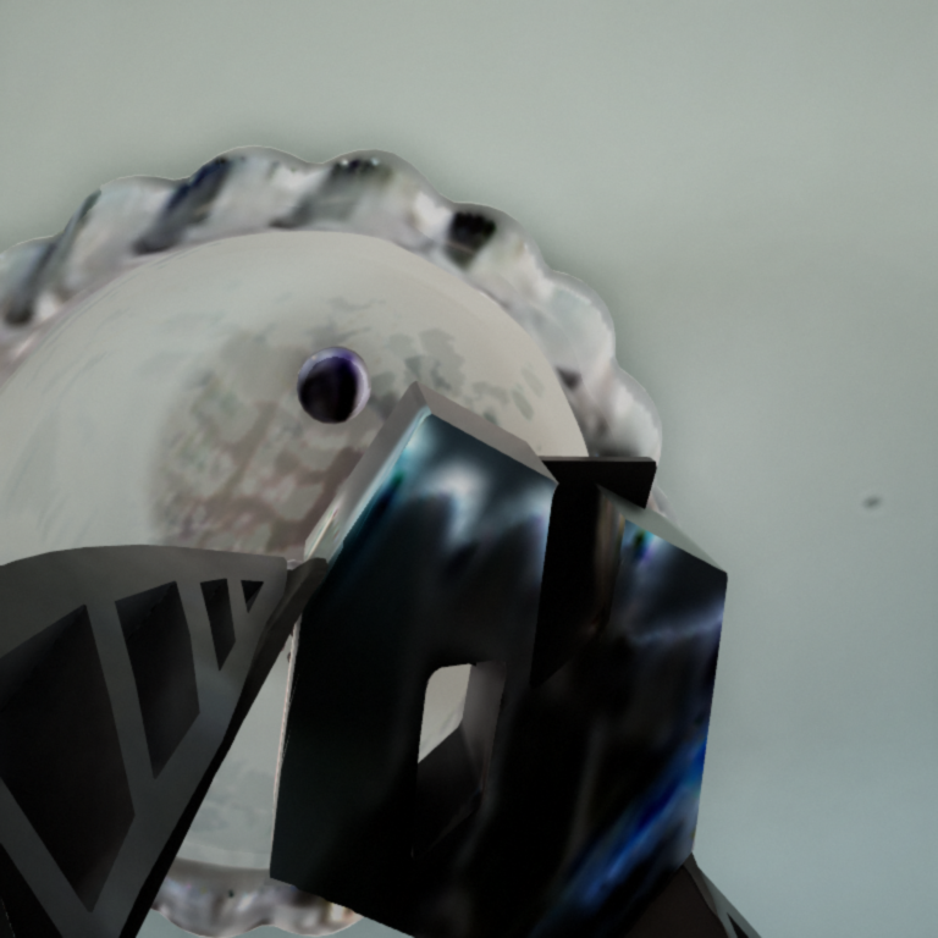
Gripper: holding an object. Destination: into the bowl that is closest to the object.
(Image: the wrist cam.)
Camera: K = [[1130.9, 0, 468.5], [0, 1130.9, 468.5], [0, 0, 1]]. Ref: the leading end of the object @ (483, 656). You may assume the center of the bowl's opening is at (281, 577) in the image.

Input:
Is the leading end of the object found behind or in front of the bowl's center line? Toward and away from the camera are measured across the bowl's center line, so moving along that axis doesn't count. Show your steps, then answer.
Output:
Leading end at (483, 656), bowl at (281, 577)
Gap along the axis ≈ 3.3 mm
Pushed straight in, it lands at (480, 645)
Its miss has a component of 90.1 px away from the viewer
Scale that way ≈ 8.5 px/mm
Offset = 90.1 / 8.5 = 10.6 mm
Answer: behind
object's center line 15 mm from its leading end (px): (501, 713)
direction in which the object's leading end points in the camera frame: [-0.10, -0.21, 0.97]
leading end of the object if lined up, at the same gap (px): (280, 587)
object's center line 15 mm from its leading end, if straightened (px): (502, 715)
